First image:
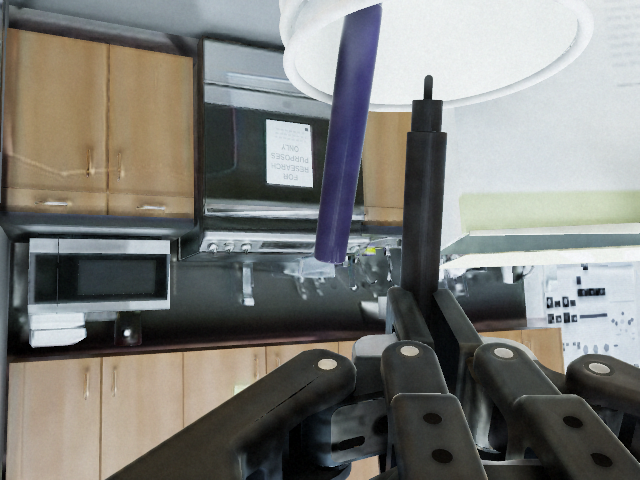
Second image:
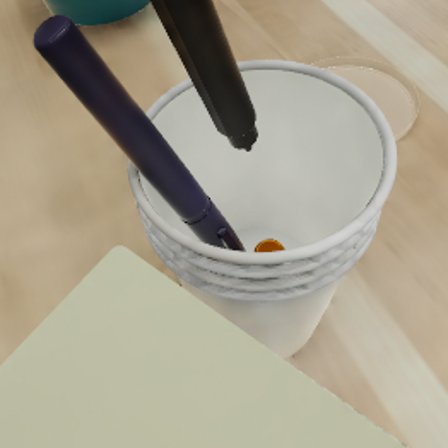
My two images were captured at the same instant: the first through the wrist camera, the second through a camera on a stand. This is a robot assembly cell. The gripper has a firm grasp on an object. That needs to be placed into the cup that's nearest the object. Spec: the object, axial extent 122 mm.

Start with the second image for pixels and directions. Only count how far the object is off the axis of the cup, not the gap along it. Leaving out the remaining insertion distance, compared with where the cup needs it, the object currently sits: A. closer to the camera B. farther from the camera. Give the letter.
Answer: A
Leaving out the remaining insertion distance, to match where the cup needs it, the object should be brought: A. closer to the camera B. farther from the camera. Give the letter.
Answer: B
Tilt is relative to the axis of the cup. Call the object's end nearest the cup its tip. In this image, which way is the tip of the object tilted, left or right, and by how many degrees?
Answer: Right, 12.5 degrees
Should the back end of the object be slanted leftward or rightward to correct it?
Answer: It should be slanted rightward.
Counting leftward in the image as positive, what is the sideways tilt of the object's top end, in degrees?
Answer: 12.5°
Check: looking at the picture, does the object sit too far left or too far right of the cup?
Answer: Too far left
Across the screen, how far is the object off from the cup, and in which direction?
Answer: 2.4 mm to the left
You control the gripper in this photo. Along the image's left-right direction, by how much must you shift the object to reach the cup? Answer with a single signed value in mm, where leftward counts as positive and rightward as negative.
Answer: -2.4 mm
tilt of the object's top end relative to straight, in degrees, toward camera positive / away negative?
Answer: +10.0°
